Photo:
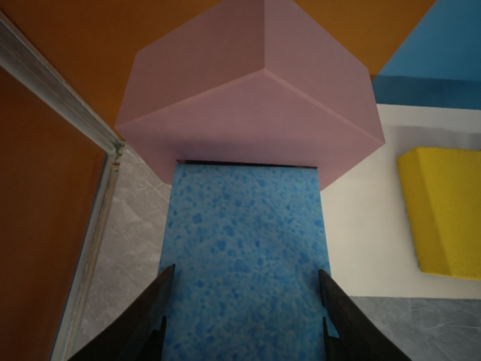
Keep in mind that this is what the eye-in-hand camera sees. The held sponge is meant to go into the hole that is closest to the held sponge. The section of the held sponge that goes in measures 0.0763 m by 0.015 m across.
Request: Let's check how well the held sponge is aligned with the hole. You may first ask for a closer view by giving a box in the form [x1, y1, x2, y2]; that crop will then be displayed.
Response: [110, 61, 410, 361]
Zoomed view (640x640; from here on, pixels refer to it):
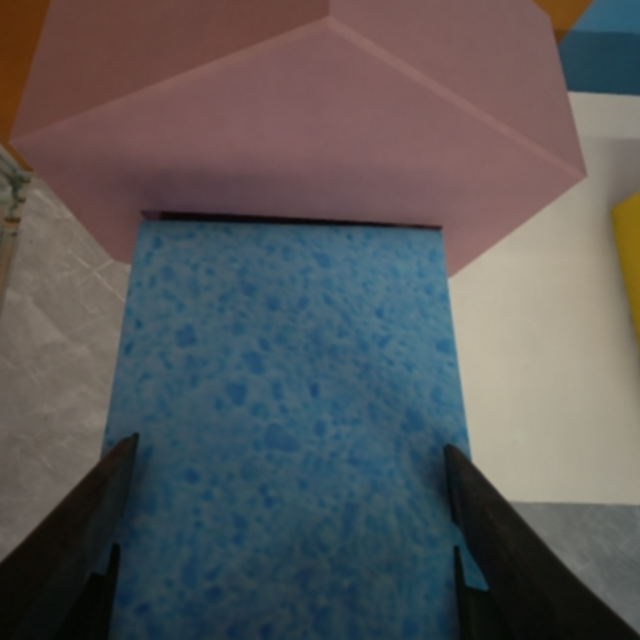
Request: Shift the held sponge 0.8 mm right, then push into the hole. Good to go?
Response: No. Tilt the held sponge's tail end 3.7° away from the camera, pivoting on its leading end. Roll it 3.7° clockwise, as seen from its tail end. Then make that move, and slide it straight in.
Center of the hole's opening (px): (291, 230)
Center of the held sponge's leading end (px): (287, 234)
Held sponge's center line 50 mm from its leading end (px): (282, 439)
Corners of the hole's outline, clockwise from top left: (140, 208), (445, 225), (423, 248), (154, 234)
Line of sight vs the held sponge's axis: 62.8°
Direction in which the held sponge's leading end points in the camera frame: [0.03, -0.91, 0.41]
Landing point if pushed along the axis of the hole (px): (288, 230)
